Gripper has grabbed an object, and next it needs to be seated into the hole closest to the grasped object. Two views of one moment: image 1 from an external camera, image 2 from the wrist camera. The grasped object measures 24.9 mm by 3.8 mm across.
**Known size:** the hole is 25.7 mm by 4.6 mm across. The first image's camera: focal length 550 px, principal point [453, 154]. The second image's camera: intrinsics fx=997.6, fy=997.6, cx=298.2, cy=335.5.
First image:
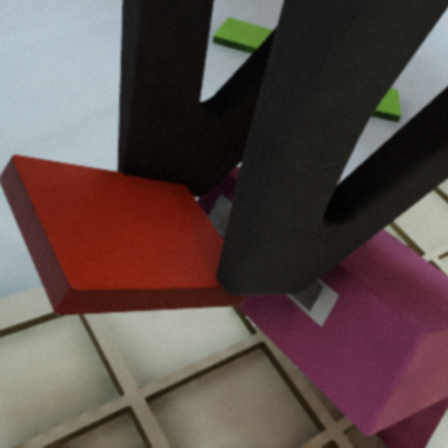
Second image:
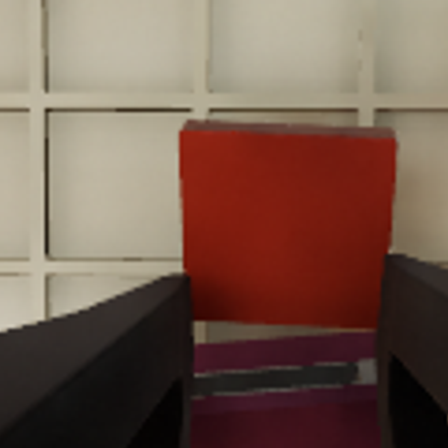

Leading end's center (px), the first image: [211, 240]
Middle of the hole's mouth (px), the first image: [267, 255]
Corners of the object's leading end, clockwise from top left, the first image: [184, 182], [256, 286], [242, 306], [172, 200]
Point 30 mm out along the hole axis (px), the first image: [84, 253]
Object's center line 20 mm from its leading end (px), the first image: [75, 230]
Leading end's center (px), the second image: [285, 318]
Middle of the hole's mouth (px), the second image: [262, 380]
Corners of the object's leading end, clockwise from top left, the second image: [189, 306], [383, 315], [384, 330], [185, 321]
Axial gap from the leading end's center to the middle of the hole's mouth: 9 mm
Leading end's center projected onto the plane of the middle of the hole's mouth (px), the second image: [288, 380]
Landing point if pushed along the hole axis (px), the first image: [256, 242]
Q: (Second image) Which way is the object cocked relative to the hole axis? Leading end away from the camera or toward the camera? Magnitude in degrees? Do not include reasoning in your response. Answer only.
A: 0°
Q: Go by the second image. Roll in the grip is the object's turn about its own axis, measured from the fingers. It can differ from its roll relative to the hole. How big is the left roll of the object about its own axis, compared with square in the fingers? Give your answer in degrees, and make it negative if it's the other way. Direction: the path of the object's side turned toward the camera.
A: +4
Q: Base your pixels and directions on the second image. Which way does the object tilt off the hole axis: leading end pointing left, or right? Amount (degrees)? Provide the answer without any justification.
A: Left, 3°
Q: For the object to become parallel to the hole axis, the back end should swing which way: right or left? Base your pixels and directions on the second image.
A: Left
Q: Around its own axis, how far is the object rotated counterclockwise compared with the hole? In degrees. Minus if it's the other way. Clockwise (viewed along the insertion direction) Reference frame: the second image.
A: -9
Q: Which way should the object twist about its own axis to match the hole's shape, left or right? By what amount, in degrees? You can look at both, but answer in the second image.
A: Right, 9°
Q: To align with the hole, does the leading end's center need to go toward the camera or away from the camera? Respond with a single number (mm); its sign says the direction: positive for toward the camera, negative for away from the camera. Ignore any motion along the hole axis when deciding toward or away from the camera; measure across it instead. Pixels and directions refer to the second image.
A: 0
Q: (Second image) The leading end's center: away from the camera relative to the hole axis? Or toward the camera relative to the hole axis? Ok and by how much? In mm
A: 0 mm
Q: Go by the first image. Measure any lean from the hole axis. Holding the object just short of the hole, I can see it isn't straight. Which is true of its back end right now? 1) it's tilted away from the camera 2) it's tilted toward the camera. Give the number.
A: 1
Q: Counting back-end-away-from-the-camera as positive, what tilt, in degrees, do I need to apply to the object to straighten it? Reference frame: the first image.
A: -3 degrees
